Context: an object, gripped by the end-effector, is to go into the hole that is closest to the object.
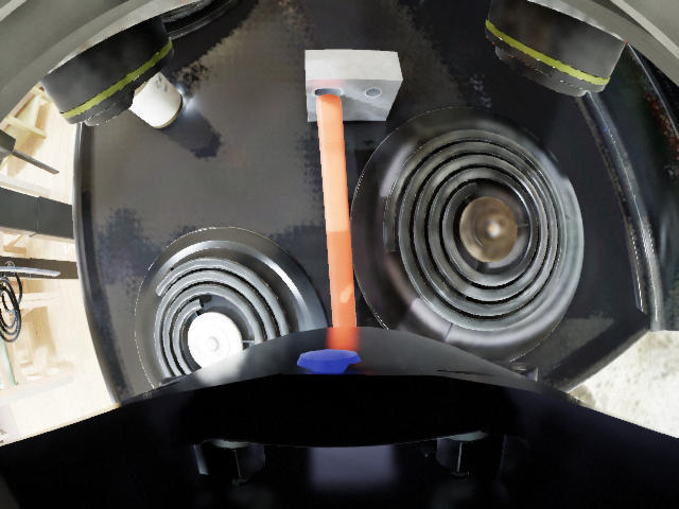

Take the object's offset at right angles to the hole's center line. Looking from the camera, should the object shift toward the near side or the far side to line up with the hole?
Near side
